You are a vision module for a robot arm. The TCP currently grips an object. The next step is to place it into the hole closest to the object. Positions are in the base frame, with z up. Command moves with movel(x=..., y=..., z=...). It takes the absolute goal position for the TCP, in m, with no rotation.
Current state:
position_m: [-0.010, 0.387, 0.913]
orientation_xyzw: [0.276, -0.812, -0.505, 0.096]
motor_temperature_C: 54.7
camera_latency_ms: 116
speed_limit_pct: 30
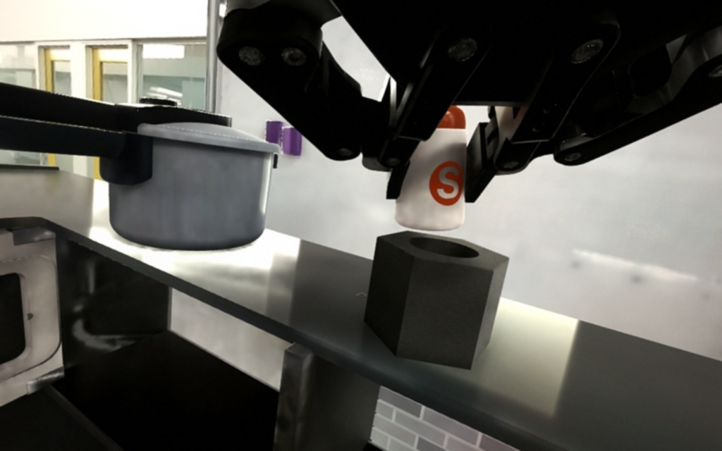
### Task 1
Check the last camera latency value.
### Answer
116 ms
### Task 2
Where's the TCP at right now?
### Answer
[-0.010, 0.387, 0.913]
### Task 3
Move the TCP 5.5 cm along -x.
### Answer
movel(x=-0.065, y=0.387, z=0.913)
